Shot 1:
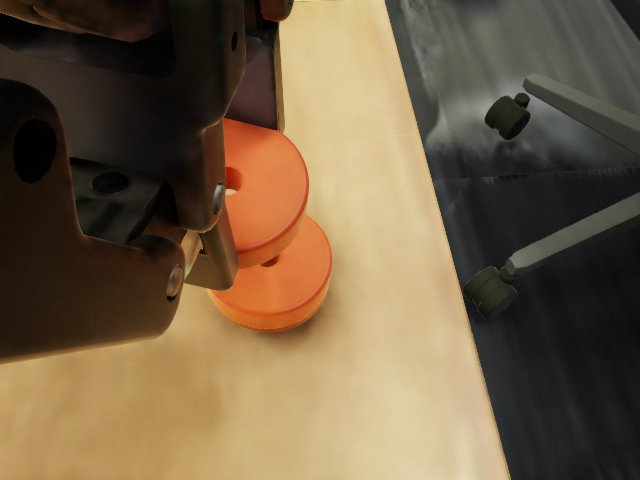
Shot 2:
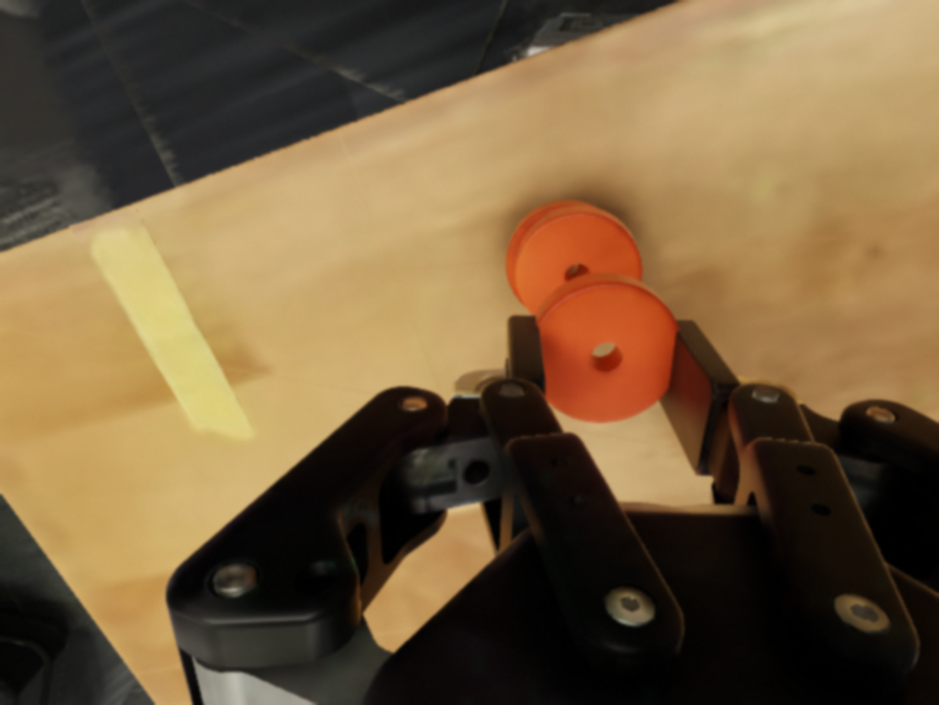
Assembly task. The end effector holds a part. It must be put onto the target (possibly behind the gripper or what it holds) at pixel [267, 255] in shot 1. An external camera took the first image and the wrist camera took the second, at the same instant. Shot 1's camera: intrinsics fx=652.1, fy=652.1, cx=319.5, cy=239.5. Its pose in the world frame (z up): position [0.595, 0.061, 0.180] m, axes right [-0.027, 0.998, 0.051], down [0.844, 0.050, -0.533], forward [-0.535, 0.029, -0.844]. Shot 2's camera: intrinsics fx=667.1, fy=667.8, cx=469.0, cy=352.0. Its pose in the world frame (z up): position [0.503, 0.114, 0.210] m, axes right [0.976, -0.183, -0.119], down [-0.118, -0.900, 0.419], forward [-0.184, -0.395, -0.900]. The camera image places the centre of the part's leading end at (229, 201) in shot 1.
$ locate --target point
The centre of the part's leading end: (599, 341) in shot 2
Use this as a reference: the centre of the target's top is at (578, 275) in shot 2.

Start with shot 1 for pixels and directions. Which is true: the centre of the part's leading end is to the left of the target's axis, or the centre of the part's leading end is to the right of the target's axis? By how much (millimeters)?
Left, 8.6 mm

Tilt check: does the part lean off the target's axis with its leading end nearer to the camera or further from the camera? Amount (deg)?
Further, 6°

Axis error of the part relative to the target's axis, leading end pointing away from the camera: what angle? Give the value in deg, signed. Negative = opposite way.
6

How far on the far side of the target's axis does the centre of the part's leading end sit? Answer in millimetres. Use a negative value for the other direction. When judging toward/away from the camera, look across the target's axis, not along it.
-2.3

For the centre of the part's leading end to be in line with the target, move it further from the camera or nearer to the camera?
Further
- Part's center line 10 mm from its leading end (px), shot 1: (228, 179)
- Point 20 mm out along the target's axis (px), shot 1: (266, 215)
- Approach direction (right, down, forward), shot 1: [-0.05, 0.53, 0.84]
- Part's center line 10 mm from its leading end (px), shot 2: (605, 356)
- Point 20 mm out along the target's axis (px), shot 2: (580, 299)
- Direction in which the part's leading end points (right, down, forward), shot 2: [0.03, -0.37, 0.93]
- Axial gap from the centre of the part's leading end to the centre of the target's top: 30.3 mm
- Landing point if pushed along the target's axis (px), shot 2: (593, 300)
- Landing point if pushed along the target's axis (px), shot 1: (237, 265)
